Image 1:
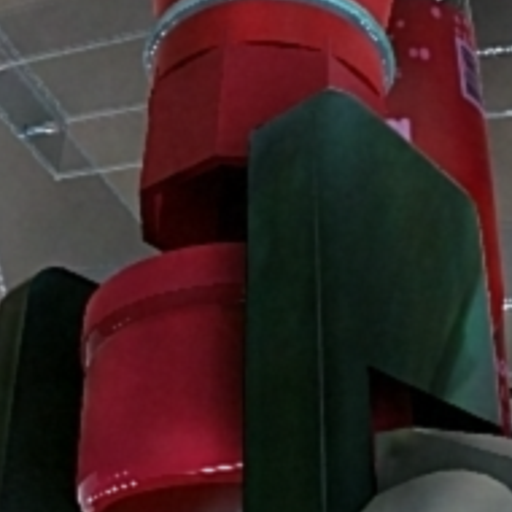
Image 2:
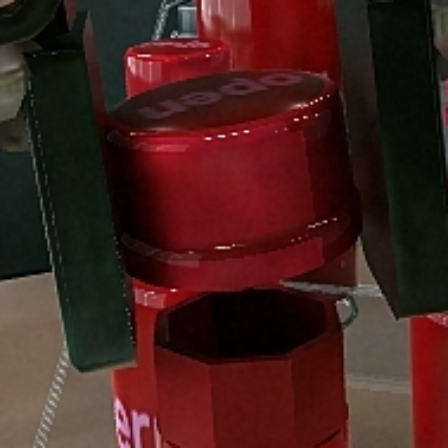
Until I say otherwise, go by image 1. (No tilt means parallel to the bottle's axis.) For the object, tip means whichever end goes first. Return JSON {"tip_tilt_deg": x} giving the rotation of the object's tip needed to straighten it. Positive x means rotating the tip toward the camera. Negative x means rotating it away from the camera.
{"tip_tilt_deg": 4.2}

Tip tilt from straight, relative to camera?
4.2° away from the camera.

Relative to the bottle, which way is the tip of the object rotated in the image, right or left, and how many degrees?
Left, 2.4 degrees

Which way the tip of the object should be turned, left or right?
It should be turned to the right.

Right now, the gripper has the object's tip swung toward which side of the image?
Left
